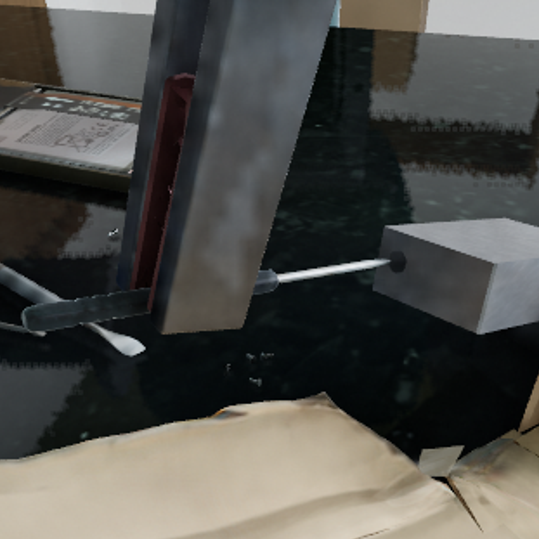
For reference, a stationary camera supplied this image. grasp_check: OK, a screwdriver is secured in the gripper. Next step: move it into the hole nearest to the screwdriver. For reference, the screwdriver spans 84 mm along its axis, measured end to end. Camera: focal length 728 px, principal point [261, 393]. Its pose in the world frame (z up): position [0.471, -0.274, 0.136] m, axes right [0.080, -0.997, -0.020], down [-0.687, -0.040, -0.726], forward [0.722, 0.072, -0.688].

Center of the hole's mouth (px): [397, 261]
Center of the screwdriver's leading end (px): [389, 260]
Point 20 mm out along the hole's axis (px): [336, 268]
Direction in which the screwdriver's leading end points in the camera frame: [0.84, -0.22, 0.50]
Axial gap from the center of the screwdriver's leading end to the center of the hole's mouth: 3.1 mm
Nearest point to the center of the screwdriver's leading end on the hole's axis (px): [388, 262]
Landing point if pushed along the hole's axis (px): [398, 259]
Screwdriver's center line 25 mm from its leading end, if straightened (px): [309, 269]
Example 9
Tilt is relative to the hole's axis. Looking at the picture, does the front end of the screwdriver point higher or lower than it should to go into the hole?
higher
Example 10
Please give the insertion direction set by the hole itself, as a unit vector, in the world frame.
[0.62, -0.72, -0.30]
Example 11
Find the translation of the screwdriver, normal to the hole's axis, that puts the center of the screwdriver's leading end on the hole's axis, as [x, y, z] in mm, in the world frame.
[-0.1, 0.1, -0.5]
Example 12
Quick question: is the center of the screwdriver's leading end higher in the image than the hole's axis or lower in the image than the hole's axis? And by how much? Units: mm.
0.4 mm higher
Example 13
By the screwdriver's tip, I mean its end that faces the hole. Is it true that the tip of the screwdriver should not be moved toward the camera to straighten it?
Yes
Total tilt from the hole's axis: 6.9°
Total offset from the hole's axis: 0.5 mm
